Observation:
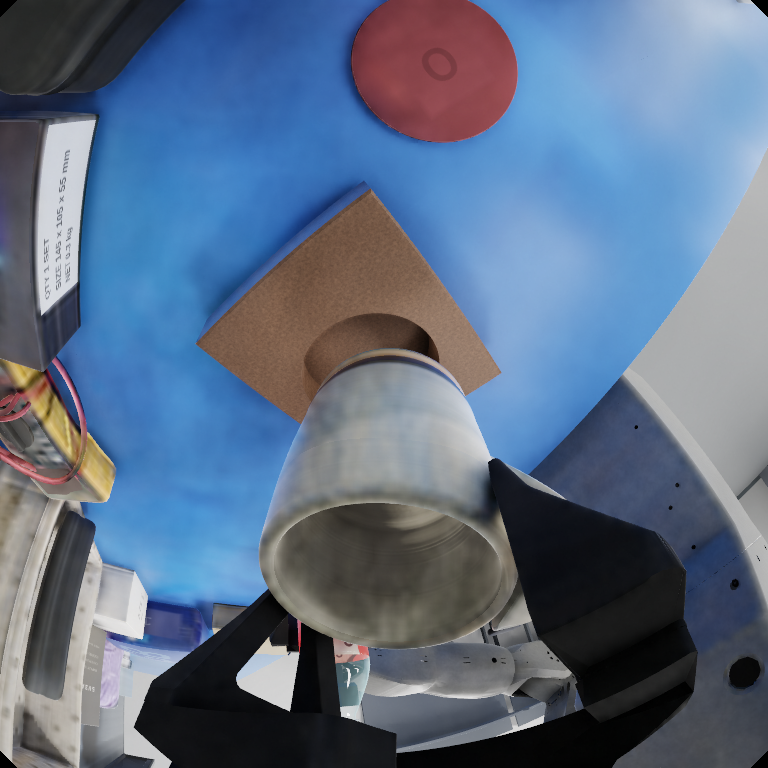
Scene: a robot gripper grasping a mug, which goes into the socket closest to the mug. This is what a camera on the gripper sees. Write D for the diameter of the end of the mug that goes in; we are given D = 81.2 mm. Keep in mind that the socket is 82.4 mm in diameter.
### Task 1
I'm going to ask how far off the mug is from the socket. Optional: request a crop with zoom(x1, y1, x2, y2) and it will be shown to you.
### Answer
zoom(200, 270, 660, 730)
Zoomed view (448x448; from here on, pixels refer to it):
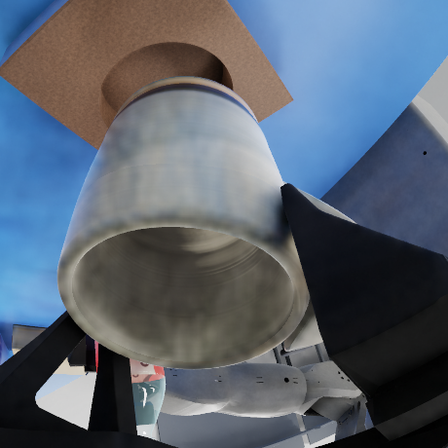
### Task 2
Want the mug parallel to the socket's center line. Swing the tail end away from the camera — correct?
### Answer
Yes
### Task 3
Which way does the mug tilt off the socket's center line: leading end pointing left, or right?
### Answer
Right
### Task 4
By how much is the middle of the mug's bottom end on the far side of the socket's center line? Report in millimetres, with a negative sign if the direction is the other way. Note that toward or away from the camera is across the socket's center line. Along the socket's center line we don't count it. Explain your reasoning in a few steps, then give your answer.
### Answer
Leading end at (185, 149), socket at (167, 102)
Gap along the axis ≈ 40.9 mm
Pushed straight in, it lands at (174, 101)
Its miss has a component of 1.3 px away from the camera
Scale that way ≈ 1.29 px/mm
Offset = 1.3 / 1.29 = 1.0 mm
Answer: 1.0
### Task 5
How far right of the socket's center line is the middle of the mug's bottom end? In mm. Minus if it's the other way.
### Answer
4.0
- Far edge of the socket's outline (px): (178, 148)
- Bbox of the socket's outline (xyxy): [98, 42, 233, 150]
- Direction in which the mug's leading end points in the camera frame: [0.03, -0.38, 0.93]
